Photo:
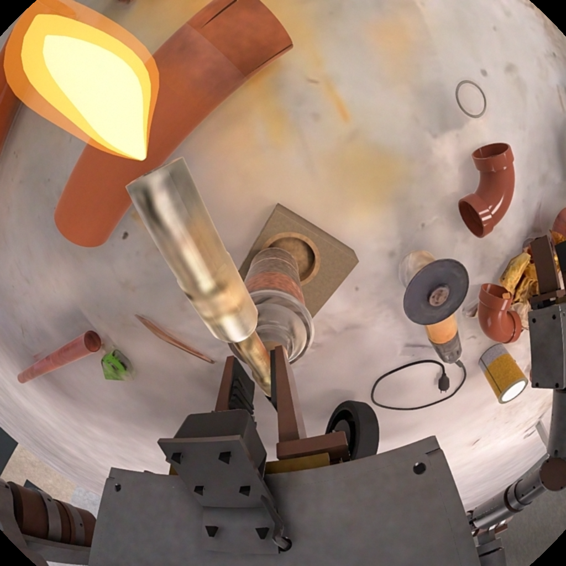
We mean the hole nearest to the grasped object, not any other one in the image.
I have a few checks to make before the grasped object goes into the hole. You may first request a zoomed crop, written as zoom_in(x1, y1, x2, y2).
zoom_in(130, 150, 420, 440)
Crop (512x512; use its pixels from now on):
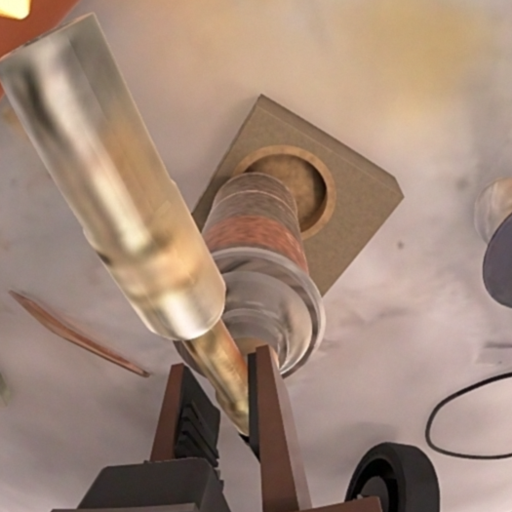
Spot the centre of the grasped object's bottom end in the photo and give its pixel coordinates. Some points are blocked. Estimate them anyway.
(254, 213)
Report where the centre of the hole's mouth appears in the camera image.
(281, 196)
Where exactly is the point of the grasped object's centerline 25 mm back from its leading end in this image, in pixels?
(253, 223)
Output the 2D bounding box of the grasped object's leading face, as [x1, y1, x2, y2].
[212, 172, 296, 253]
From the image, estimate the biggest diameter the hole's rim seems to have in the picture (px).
91
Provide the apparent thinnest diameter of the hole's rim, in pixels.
82
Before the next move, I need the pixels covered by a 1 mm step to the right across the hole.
1.3
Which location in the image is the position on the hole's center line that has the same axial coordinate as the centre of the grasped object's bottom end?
(281, 199)
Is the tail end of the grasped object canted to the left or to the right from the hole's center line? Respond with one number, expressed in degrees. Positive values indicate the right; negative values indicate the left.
2.2
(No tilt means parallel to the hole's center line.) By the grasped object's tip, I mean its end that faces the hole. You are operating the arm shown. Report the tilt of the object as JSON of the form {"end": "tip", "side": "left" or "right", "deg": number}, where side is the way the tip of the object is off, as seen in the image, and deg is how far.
{"end": "tip", "side": "left", "deg": 2.2}
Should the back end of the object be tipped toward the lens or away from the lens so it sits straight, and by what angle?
Away from the lens, 10.2°
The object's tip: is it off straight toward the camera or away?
Away, by 10.2°.
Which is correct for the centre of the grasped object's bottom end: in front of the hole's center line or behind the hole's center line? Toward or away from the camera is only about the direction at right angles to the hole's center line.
behind
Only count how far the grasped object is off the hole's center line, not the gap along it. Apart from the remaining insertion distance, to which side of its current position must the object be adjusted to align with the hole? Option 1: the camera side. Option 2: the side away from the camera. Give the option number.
1
